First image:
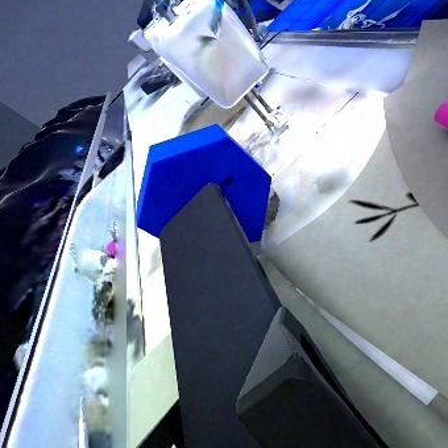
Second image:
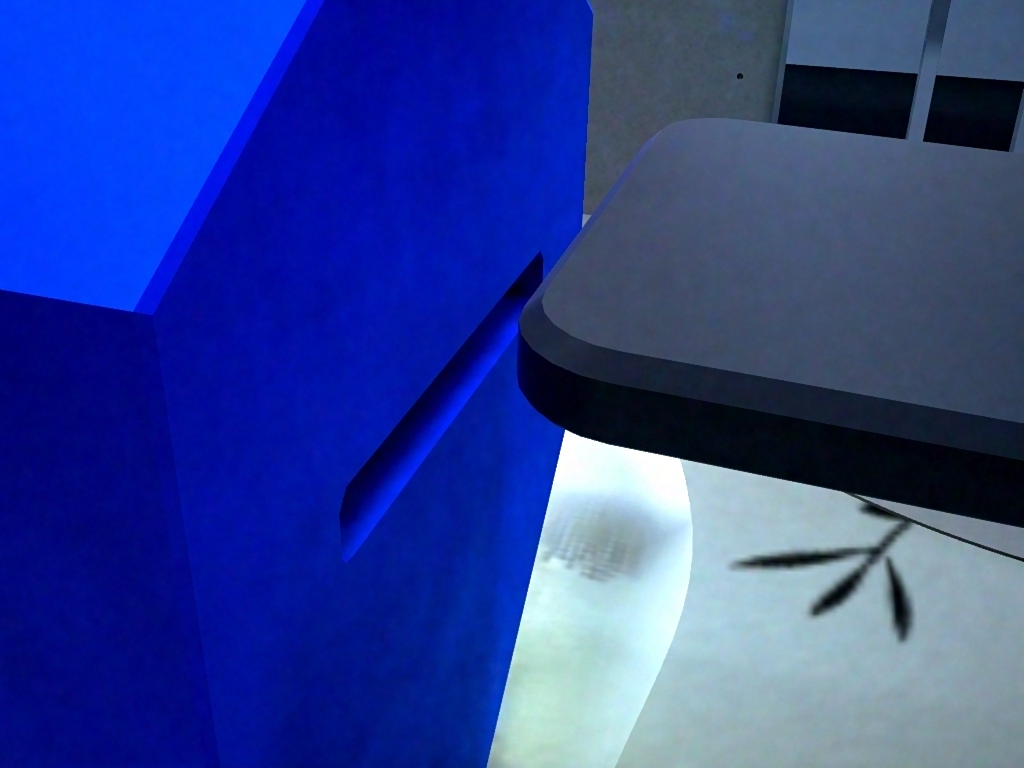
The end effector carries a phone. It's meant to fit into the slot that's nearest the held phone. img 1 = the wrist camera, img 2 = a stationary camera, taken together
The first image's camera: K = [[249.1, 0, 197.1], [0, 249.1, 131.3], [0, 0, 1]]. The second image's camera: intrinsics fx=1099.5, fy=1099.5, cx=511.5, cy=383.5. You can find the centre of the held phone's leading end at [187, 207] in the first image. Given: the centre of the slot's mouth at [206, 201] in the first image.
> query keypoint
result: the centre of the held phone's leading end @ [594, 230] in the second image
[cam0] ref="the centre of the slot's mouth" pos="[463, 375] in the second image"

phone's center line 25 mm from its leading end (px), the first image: [192, 226]
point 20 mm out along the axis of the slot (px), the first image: [211, 215]
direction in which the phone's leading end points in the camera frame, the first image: [-0.23, -0.40, 0.89]
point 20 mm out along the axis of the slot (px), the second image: [607, 400]
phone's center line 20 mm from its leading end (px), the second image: [772, 257]
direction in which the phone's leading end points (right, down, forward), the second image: [-0.95, -0.18, 0.25]
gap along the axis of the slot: 18.7 mm
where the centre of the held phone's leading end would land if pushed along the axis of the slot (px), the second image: [440, 210]
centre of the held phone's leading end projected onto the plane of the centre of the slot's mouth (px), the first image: [183, 194]

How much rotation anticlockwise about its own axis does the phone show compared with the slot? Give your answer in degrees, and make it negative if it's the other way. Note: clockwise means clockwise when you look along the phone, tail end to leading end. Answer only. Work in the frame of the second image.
1

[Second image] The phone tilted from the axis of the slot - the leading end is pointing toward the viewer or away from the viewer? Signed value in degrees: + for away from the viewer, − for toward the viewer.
0

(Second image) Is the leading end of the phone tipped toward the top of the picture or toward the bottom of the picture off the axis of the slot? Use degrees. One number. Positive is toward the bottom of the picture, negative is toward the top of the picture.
-1

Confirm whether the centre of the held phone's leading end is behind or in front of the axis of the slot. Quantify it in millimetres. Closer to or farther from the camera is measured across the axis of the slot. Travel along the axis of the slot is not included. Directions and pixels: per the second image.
18.3 mm in front

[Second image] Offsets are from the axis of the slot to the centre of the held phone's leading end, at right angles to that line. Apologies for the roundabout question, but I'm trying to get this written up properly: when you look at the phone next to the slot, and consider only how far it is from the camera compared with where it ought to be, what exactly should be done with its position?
Move it farther from the camera

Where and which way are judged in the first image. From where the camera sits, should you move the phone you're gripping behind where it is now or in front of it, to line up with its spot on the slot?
Behind

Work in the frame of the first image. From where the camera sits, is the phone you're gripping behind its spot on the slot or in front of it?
In front
